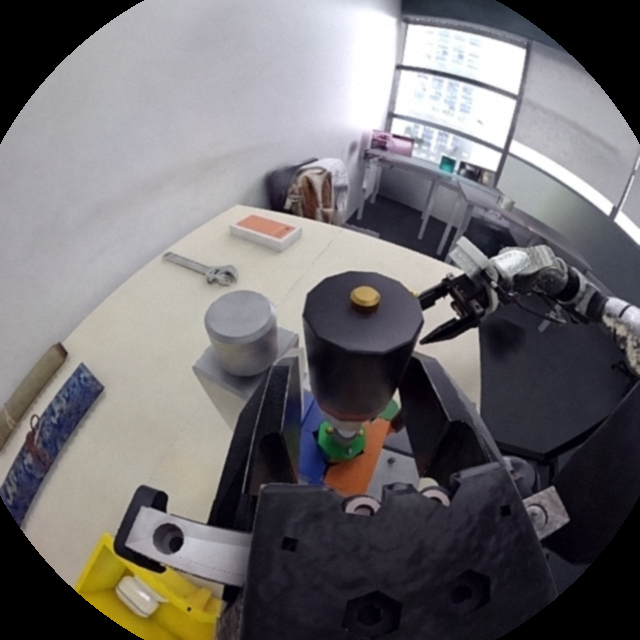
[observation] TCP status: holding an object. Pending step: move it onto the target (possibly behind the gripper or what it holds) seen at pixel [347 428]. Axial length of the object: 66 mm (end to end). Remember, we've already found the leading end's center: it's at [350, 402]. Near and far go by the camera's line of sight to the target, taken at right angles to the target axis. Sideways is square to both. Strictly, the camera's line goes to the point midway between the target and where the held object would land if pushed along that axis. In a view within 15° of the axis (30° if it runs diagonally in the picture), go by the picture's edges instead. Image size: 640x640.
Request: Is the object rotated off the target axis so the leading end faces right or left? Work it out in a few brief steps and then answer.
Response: Leading end at [350, 402]
50 mm back along its center line: [360, 332]
If it were straight, that would be at [379, 335]
The difference has a component of 18.2 px left
At about 3.17 px/mm, that's 18.2 / 3.17 = 5.7 mm
Its rear end leans asin(5.7 / 50) = 7° that way, so its leading end points right
Answer: Right

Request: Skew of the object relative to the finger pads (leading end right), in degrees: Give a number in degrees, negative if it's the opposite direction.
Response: 0

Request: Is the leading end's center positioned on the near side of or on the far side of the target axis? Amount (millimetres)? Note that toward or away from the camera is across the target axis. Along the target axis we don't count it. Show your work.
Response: Leading end at [350, 402], target at [347, 428]
Gap along the axis ≈ 30.5 mm
Pushed straight on, it lands at [340, 423]
Its miss has a component of 1.1 px to the far side
Scale that way ≈ 1.6 px/mm
Offset = 1.1 / 1.6 = 0.7 mm
Answer: 0.7 mm to the far side

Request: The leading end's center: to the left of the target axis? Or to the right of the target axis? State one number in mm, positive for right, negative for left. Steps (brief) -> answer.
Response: Leading end at [350, 402], target at [347, 428]
Gap along the axis ≈ 30.5 mm
Pushed straight on, it lands at [340, 423]
Its miss has a component of 8.5 px left
Scale that way ≈ 1.72 px/mm
Offset = 8.5 / 1.72 = 4.9 mm
Answer: -4.9

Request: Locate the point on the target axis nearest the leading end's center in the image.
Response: [358, 407]
